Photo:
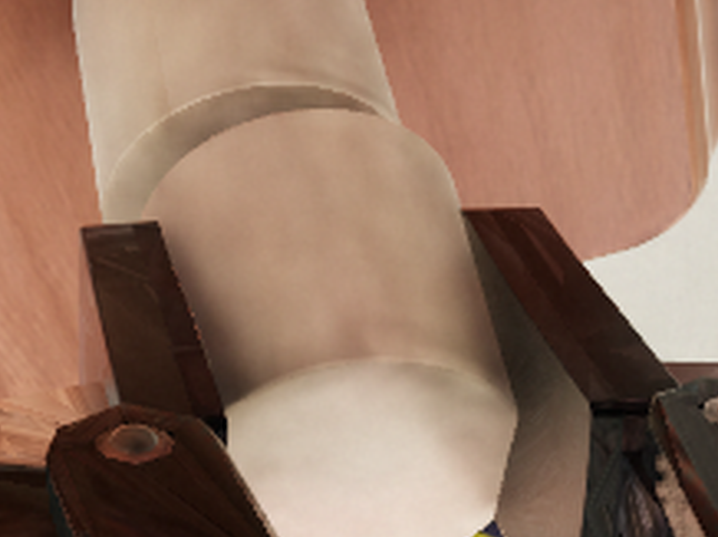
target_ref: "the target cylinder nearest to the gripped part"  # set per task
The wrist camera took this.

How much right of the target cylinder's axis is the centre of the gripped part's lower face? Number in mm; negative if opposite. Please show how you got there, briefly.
Leading end at [295, 226], target cylinder at [256, 199]
Gap along the axis ≈ 4.3 mm
Pushed straight on, it lands at [286, 192]
Its miss has a component of 30.8 px right
Scale that way ≈ 10.93 px/mm
Offset = 30.8 / 10.93 = 2.8 mm
Final answer: 2.8
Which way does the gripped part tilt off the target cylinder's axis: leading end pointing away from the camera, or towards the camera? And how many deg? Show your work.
Leading end at [295, 226]
20 mm back along its center line: [334, 393]
If it were straight, that would be at [339, 399]
The difference has a component of 7.0 px towards the camera
At about 7.16 px/mm, that's 7.0 / 7.16 = 1.0 mm
Its tail end leans asin(1.0 / 20) = 3° that way, so its leading end points away from the camera
Final answer: away, 3°
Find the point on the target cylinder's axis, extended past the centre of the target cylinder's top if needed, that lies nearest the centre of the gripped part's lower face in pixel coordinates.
[264, 233]
